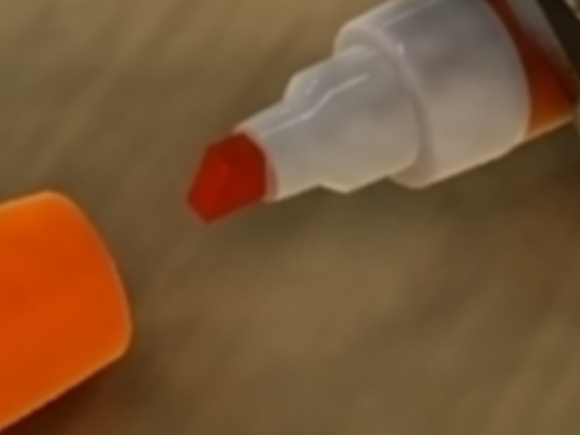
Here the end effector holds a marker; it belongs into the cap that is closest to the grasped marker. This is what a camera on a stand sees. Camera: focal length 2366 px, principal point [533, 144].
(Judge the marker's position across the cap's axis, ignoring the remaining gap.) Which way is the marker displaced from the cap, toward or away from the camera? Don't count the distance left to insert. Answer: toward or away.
toward

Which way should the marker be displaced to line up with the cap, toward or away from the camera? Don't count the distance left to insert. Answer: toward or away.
away

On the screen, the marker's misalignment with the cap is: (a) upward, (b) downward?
(a) upward
